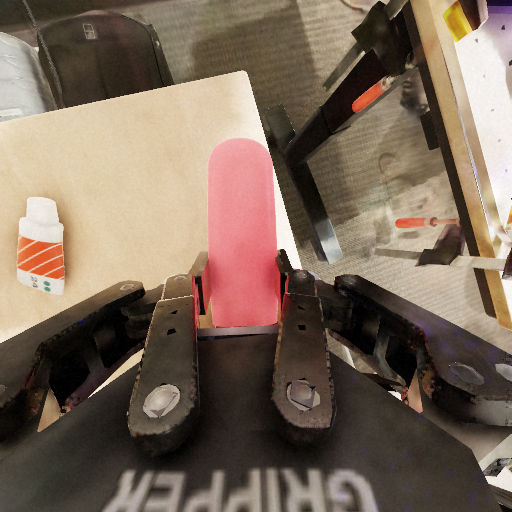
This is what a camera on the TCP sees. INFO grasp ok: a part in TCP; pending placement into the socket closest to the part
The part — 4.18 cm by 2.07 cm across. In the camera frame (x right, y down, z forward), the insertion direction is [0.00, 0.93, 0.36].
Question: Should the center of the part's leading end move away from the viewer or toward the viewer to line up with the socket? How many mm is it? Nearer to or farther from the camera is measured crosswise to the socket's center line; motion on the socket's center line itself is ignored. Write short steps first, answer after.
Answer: Leading end at [245, 316], socket at [248, 316]
Gap along the axis ≈ 1.3 mm
Pushed straight in, it lands at [245, 318]
Its miss has a component of 1.8 px toward the viewer
Scale that way ≈ 0.93 px/mm
Offset = 1.8 / 0.93 = 1.9 mm
Answer: 1.9 mm away
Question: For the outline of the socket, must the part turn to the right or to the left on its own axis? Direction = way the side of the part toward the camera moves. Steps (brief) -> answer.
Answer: Across its leading end, its midline runs from [213, 317] to [276, 315]
Matched to the socket, that would run from [213, 320] to [275, 312]
So it's rolled about 8° to the left
Answer: right
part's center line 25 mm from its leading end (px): [244, 282]
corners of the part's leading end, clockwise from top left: [215, 308], [274, 306], [278, 325], [211, 327]
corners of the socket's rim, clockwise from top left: [214, 309], [275, 302], [285, 323], [214, 332]
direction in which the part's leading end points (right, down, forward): [0.01, 0.94, 0.34]
